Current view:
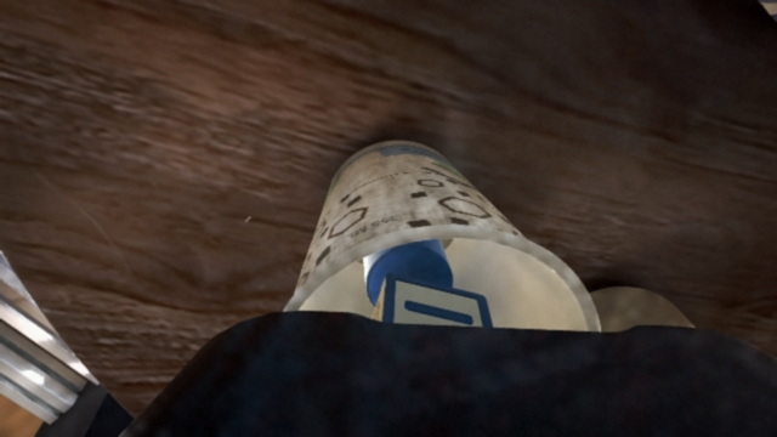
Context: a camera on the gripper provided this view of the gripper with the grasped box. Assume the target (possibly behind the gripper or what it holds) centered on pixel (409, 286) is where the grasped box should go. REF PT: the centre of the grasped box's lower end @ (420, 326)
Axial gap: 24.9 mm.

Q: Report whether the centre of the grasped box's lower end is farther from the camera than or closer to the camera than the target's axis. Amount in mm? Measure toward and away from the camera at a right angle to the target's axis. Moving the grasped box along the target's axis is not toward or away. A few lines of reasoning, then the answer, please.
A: Leading end at (420, 326), target at (409, 286)
Gap along the axis ≈ 24.9 mm
Pushed straight on, it lands at (410, 281)
Its miss has a component of 4.7 px closer to the camera
Scale that way ≈ 2.55 px/mm
Offset = 4.7 / 2.55 = 1.8 mm
Answer: 1.8 mm closer
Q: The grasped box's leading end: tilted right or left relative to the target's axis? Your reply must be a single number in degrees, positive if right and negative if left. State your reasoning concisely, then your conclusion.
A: Leading end at (420, 326)
10 mm back along its center line: (421, 348)
If it were straight, that would be at (424, 347)
The difference has a component of 3.7 px left
At about 3.63 px/mm, that's 3.7 / 3.63 = 1.0 mm
Its back end leans asin(1.0 / 10) = 6° that way, so its leading end points right
Answer: +6
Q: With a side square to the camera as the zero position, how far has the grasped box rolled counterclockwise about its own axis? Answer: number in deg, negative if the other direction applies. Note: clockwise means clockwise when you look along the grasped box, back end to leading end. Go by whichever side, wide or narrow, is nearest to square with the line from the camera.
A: -20
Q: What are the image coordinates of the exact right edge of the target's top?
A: (453, 276)
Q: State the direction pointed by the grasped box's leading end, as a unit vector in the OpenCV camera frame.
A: [0.02, -0.44, 0.90]
